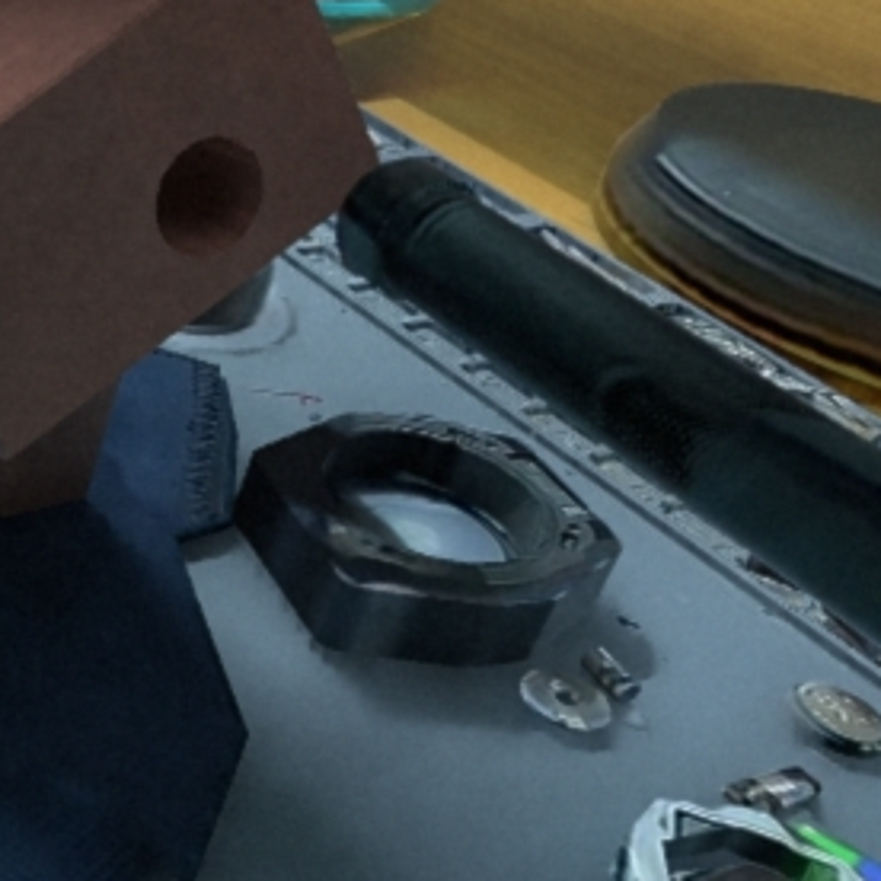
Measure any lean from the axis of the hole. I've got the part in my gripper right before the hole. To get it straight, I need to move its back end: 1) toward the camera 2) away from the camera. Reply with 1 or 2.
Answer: 1
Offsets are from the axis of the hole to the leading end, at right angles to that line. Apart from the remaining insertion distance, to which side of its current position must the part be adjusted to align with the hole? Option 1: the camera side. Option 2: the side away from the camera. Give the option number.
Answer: 1
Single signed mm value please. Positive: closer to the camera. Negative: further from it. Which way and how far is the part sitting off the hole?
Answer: -4
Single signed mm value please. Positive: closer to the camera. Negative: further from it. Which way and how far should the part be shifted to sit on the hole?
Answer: 4
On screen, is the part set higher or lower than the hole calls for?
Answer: higher
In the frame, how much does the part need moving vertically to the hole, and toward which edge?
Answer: 5 mm, toward the bottom edge
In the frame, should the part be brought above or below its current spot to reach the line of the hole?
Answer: Below
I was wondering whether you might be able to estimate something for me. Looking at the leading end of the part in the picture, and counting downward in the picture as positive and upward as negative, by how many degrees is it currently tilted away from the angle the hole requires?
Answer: -7°
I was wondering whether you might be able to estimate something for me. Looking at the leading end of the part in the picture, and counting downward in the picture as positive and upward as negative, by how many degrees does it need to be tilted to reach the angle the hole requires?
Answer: +7°
